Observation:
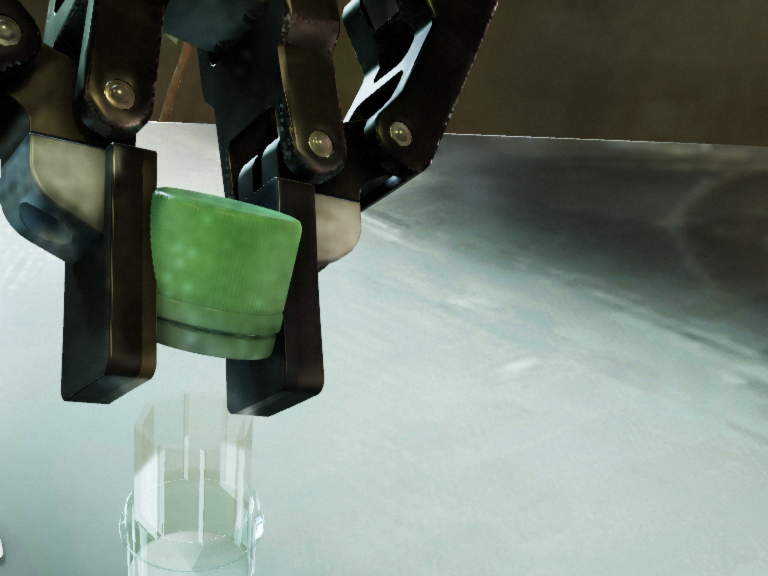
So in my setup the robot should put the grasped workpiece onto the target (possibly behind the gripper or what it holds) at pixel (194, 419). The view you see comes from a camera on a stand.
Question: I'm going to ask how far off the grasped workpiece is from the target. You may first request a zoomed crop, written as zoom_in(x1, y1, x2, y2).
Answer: zoom_in(0, 130, 440, 570)
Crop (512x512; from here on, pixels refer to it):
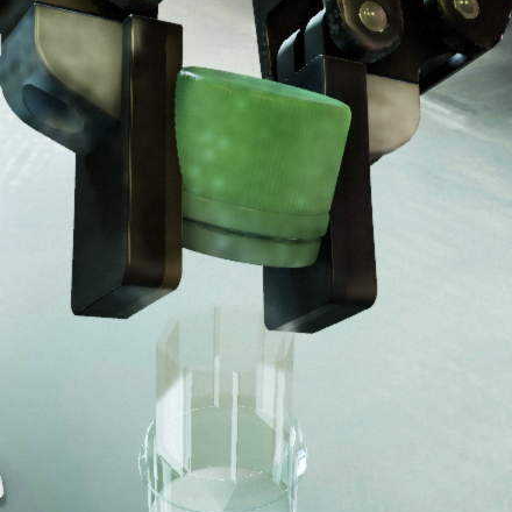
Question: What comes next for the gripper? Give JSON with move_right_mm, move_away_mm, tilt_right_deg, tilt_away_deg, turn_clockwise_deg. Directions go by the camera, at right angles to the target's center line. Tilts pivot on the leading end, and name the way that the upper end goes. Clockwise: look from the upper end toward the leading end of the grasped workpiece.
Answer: {"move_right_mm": -0.2, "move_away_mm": 3.1, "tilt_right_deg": -12, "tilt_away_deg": -16, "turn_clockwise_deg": 0}
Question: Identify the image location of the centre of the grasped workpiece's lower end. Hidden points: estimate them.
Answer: x=229, y=242
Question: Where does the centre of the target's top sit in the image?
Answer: x=226, y=336
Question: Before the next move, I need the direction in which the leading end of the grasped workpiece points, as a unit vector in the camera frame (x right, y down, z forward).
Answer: [-0.24, 0.96, 0.11]
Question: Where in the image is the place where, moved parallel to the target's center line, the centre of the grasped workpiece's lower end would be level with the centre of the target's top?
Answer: x=228, y=348
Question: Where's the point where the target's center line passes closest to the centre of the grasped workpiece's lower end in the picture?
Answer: x=228, y=232
